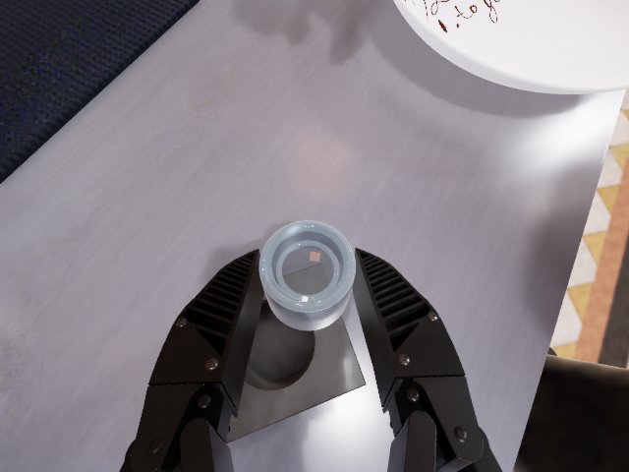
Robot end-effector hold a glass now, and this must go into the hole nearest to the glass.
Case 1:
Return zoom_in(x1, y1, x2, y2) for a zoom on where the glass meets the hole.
zoom_in(70, 100, 420, 450)
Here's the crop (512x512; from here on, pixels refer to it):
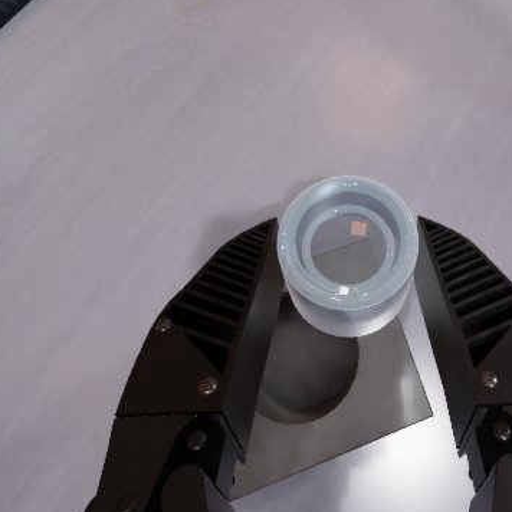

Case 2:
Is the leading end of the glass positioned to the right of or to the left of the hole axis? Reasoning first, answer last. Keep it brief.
Leading end at (349, 272), hole at (296, 354)
Gap along the axis ≈ 11.7 mm
Pushed straight in, it lands at (348, 274)
Its miss has a component of 49.6 px right
Scale that way ≈ 2.35 px/mm
Offset = 49.6 / 2.35 = 21.1 mm
Answer: right

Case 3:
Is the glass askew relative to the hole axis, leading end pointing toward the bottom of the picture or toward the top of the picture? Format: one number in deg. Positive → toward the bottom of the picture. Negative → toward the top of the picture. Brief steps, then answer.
Leading end at (349, 272)
30 mm back along its center line: (348, 249)
If it were straight, that would be at (351, 264)
The difference has a component of 15.5 px toward the top of the picture
At about 3.01 px/mm, that's 15.5 / 3.01 = 5.1 mm
Its tail end leans asin(5.1 / 30) = 10° that way, so its leading end points toward the bottom of the picture
Answer: 10

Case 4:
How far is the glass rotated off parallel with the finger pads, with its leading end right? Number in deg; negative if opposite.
0

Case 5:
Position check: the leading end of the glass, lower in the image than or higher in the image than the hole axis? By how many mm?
32.4 mm higher

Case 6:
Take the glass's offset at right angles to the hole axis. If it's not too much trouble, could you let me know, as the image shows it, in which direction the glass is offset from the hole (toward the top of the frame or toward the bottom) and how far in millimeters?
Toward the top of the frame, 32.4 mm
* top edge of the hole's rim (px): (299, 290)
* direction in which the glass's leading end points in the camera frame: [-0.02, 0.44, 0.90]
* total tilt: 10°
